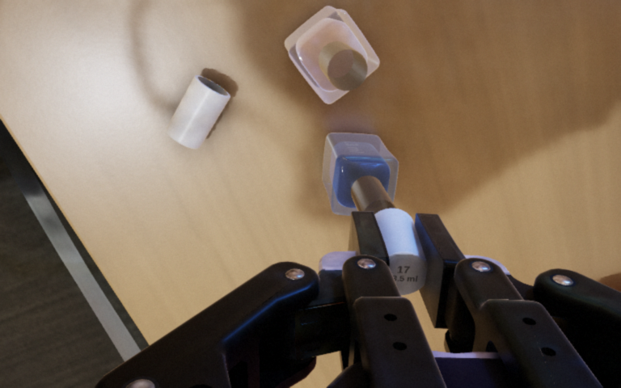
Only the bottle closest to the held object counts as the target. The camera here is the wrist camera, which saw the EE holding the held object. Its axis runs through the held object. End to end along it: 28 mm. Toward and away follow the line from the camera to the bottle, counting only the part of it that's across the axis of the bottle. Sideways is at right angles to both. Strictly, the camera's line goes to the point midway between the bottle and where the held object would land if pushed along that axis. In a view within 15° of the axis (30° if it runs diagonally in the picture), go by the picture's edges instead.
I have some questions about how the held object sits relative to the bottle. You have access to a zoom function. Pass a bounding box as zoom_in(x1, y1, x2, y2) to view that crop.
zoom_in(350, 160, 490, 300)
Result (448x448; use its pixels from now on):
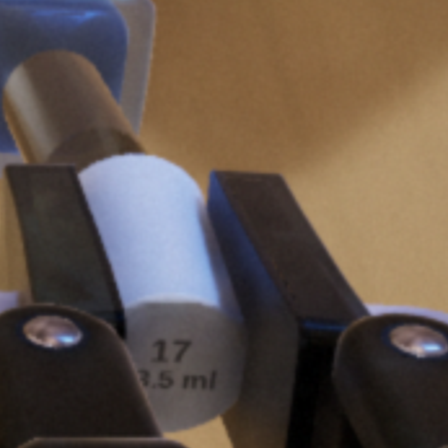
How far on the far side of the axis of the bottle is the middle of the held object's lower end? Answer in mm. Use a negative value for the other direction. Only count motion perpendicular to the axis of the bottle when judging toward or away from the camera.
3.9
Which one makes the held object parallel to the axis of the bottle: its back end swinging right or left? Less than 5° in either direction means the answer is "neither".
right
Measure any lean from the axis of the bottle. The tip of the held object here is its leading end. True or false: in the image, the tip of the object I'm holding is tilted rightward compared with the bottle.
True
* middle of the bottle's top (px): (96, 180)
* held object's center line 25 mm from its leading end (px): (164, 353)
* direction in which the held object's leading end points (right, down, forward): [0.00, -0.45, 0.89]
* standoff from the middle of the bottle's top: 4.6 mm
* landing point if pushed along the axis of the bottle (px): (119, 202)
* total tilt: 7.0°
